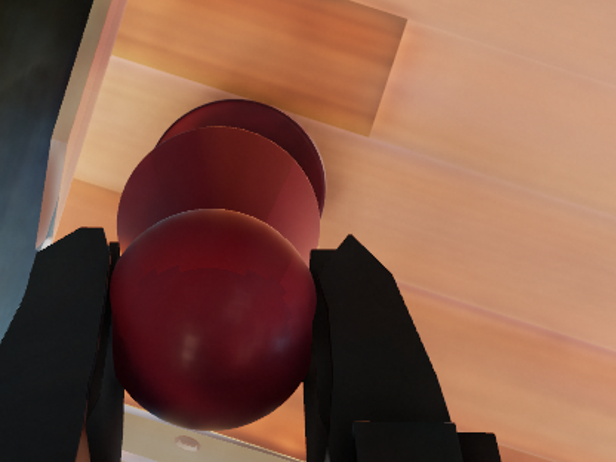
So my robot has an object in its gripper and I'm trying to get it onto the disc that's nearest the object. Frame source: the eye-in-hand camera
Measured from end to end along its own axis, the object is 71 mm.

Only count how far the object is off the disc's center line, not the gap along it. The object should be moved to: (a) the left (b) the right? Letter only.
b

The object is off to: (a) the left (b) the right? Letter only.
a

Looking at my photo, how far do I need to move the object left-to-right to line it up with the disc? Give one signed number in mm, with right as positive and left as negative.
+3 mm

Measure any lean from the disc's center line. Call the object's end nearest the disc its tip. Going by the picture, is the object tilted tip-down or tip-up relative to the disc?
tip-up

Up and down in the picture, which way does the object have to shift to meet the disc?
Up

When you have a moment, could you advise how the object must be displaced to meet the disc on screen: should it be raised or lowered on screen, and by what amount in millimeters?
Raised, 5 mm
